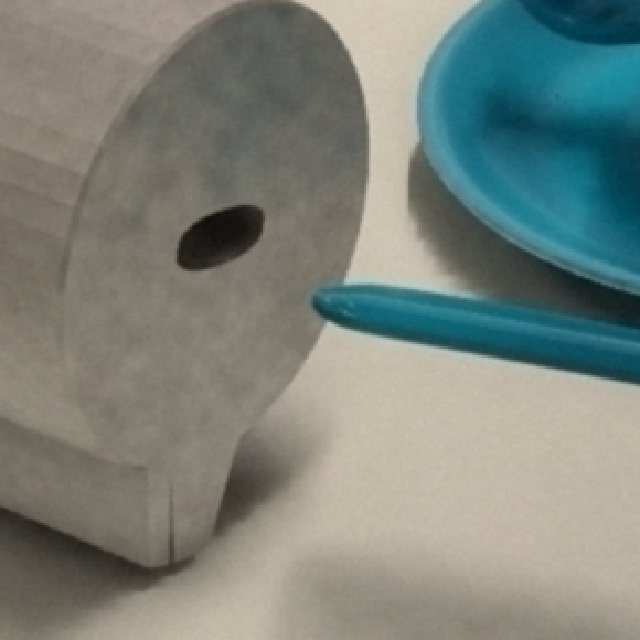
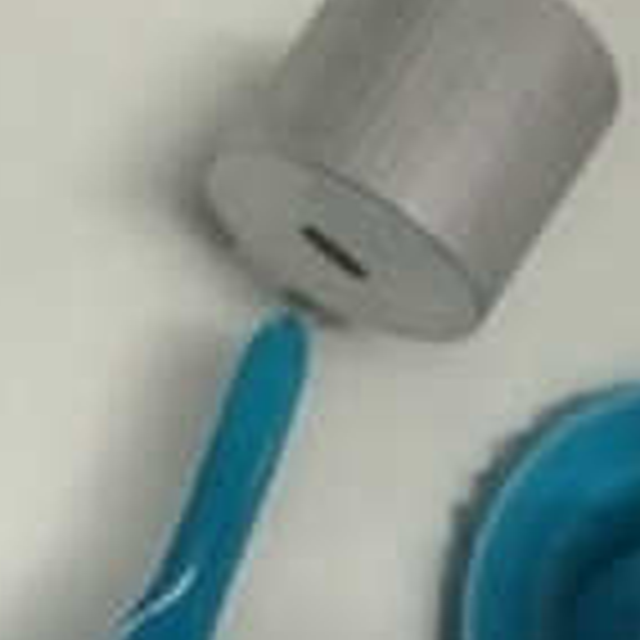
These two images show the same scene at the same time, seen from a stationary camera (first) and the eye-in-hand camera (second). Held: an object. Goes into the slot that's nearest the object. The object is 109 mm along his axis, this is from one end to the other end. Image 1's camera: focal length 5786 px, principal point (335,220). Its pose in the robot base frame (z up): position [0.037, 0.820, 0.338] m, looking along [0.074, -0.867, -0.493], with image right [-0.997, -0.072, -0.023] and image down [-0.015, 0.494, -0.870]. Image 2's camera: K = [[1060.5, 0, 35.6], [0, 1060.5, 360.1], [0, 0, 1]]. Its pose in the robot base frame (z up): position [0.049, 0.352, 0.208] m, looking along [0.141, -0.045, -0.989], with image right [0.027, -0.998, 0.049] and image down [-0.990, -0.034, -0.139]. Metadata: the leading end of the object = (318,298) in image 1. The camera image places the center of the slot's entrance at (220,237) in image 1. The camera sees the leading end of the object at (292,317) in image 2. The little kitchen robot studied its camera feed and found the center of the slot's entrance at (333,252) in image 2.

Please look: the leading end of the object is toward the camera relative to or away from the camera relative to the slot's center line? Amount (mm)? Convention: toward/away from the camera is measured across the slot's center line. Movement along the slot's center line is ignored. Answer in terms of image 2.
away, 4 mm
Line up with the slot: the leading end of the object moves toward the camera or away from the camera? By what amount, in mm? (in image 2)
toward, 4 mm
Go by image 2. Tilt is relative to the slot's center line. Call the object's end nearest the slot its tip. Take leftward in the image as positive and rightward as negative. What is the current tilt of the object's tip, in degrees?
13°
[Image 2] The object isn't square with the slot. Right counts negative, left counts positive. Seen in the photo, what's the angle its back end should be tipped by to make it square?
13°
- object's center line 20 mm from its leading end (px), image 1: (493,331)
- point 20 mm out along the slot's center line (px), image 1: (371,294)
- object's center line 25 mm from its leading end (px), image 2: (241,453)
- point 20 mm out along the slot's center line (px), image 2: (268,348)
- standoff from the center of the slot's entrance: 12 mm
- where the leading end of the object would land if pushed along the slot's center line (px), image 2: (331,260)
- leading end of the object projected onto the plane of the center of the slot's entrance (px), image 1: (227,264)
